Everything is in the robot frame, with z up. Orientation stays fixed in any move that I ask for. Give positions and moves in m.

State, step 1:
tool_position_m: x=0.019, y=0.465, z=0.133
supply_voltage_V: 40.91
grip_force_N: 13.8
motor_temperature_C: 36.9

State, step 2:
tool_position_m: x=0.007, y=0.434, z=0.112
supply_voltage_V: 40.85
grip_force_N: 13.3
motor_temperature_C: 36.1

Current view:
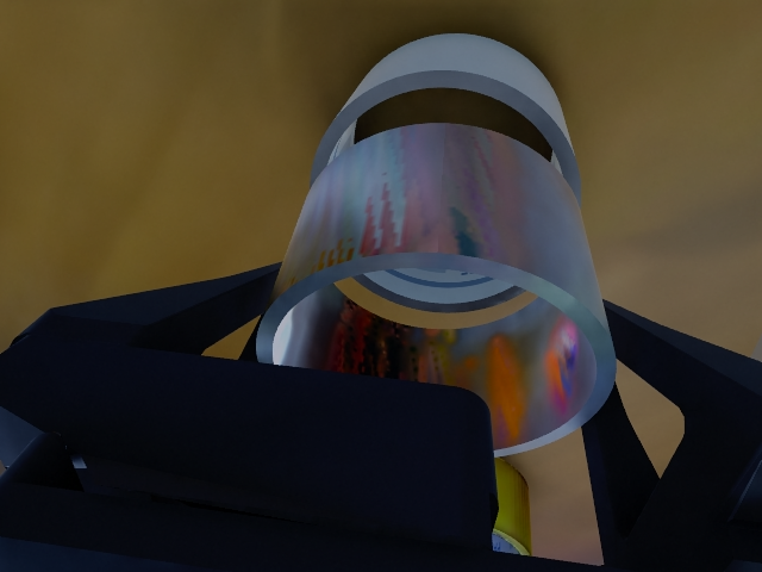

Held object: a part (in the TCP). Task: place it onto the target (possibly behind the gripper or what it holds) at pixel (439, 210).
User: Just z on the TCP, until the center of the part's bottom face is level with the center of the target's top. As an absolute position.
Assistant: x=0.007, y=0.434, z=0.099
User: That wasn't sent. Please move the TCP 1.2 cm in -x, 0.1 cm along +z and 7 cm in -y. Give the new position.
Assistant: x=-0.005, y=0.364, z=0.113
